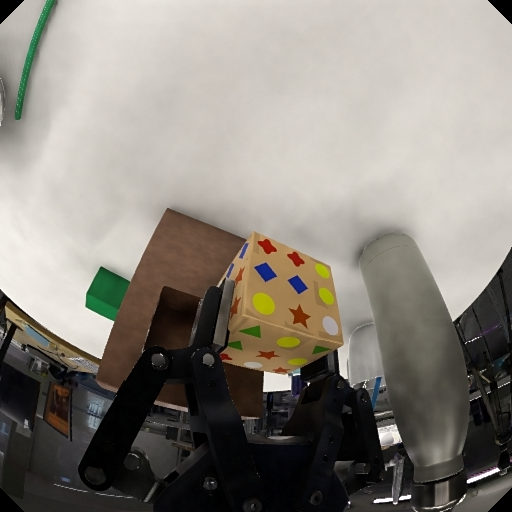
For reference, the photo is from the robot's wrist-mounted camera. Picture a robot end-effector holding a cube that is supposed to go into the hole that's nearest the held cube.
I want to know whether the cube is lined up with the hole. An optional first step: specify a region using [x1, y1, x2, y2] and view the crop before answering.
[140, 180, 430, 470]
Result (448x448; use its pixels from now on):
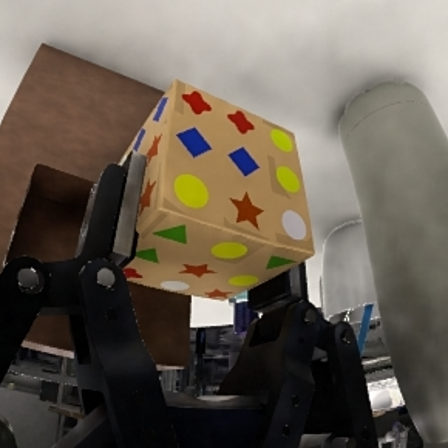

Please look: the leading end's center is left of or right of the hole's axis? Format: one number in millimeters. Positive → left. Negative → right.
-31.3

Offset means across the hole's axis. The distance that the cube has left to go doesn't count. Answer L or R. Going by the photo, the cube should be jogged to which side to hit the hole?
L

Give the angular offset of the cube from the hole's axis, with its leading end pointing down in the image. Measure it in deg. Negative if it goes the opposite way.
2

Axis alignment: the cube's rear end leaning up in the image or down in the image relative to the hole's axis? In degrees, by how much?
2 deg up

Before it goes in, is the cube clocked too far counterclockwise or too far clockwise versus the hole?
clockwise
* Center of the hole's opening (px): [82, 238]
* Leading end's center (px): [168, 232]
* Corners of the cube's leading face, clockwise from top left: [118, 162], [221, 198], [222, 302], [96, 274]
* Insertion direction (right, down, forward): [-0.46, 0.60, 0.66]
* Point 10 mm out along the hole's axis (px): [88, 230]
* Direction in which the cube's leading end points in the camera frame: [-0.46, 0.62, 0.63]
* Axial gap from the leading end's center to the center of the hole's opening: 19.9 mm
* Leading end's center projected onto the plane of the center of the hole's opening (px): [149, 247]
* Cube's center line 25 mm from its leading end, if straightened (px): [197, 207]
